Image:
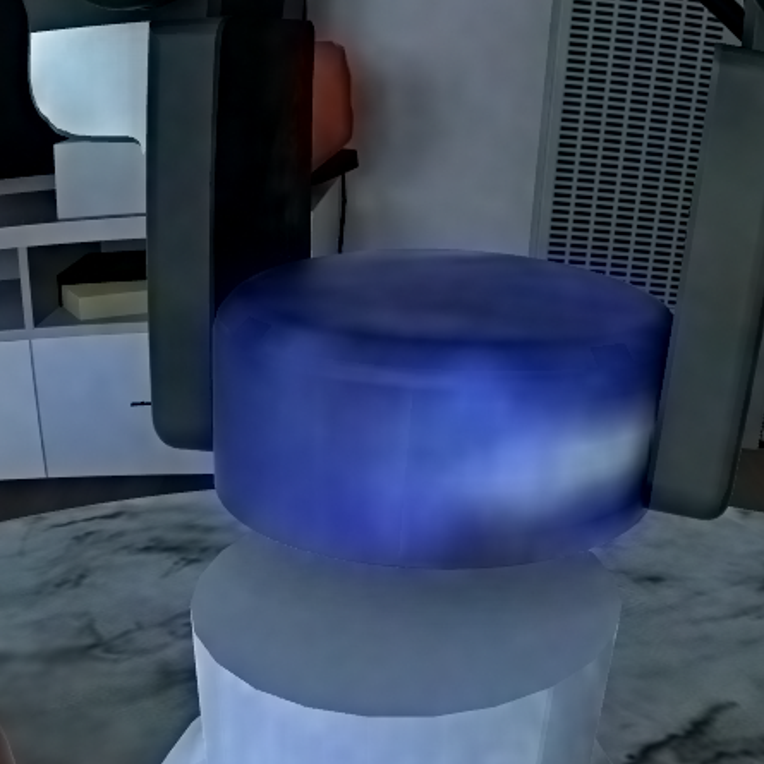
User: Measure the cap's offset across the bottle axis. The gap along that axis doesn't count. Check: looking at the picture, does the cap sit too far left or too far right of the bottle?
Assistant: Too far right
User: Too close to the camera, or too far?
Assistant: Too far.
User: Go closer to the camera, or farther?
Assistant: Closer.
